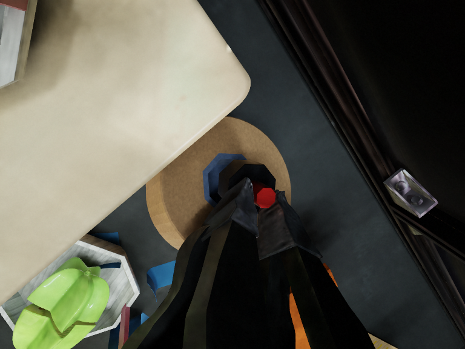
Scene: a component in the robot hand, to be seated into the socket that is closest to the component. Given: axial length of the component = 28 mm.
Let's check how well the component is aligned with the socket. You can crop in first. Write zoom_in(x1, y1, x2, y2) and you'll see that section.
zoom_in(190, 120, 300, 230)
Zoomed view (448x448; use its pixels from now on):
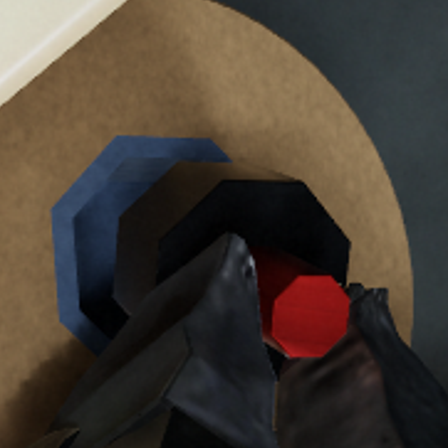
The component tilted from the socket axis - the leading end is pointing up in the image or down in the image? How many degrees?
19° up
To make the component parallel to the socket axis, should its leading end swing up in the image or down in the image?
Down
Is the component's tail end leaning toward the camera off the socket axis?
Yes
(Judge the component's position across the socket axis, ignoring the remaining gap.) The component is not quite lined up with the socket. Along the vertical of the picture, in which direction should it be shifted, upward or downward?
Upward
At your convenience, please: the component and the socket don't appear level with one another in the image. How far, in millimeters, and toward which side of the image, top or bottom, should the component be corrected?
Toward the top, 0.7 mm
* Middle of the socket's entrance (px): [176, 262]
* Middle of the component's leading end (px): [206, 257]
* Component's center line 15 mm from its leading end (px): [257, 285]
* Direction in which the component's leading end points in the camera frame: [-0.36, -0.19, 0.92]
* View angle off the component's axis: 26°
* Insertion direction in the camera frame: [-0.46, 0.20, 0.87]
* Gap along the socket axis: 7.3 mm
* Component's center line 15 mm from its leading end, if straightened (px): [269, 234]
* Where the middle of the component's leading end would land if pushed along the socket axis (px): [179, 266]
